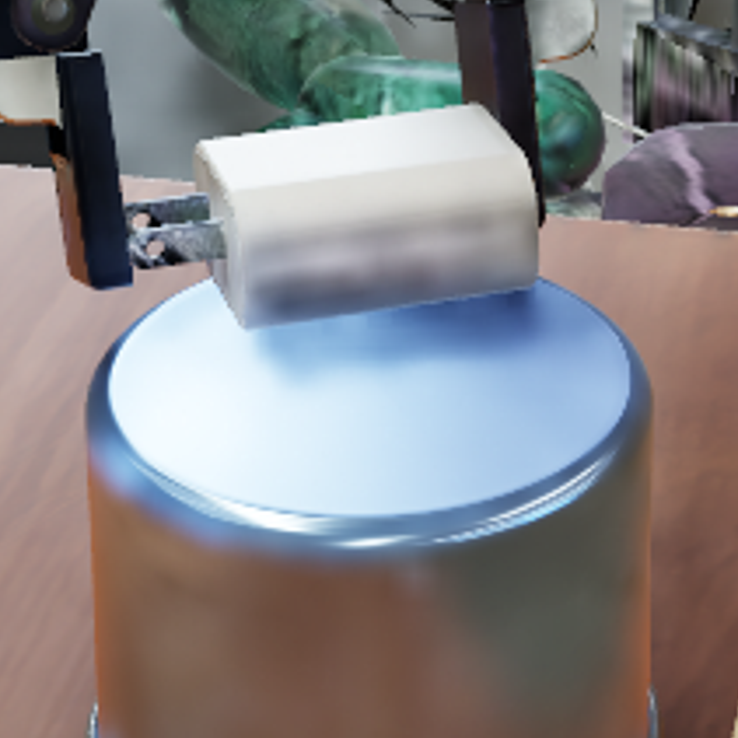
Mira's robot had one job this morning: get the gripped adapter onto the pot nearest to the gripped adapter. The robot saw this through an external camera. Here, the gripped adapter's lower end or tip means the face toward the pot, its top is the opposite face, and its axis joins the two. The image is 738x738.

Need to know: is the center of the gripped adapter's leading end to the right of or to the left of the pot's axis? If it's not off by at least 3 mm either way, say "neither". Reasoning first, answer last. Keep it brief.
Lower end at (369, 282), pot at (375, 372)
Gap along the axis ≈ 5.5 mm
Pushed straight on, it lands at (369, 312)
Its miss has a component of 4.6 px to the left
Scale that way ≈ 6.31 px/mm
Offset = 4.6 / 6.31 = 0.7 mm
Answer: neither
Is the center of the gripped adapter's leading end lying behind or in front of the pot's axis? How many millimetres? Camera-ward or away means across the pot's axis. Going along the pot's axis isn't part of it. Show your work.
Lower end at (369, 282), pot at (375, 372)
Gap along the axis ≈ 5.5 mm
Pushed straight on, it lands at (369, 312)
Its miss has a component of 60.1 px away from the viewer
Scale that way ≈ 3.1 px/mm
Offset = 60.1 / 3.1 = 19.4 mm
Answer: 19.4 mm behind
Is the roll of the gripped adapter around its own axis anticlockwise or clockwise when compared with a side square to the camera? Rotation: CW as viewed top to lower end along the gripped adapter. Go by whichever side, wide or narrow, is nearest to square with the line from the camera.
Anticlockwise
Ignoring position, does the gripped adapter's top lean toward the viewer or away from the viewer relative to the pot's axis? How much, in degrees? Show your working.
Lower end at (369, 282)
20 mm back along its center line: (361, 165)
If it were straight, that would be at (368, 170)
The difference has a component of 6.7 px away from the viewer
At about 2.85 px/mm, that's 6.7 / 2.85 = 2.4 mm
Its top leans asin(2.4 / 20) = 7° that way, so its lower end points toward the viewer
Answer: 7 degrees away
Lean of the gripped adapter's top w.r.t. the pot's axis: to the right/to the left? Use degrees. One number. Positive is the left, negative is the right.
+3
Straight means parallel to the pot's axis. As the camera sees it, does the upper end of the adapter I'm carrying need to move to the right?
Yes
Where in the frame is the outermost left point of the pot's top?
(98, 375)
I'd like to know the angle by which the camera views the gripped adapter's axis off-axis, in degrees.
68
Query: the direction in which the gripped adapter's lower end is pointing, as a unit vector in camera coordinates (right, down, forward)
[0.04, 0.92, 0.38]
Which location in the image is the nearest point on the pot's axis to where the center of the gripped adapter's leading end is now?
(374, 341)
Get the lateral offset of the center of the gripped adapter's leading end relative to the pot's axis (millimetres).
19.4
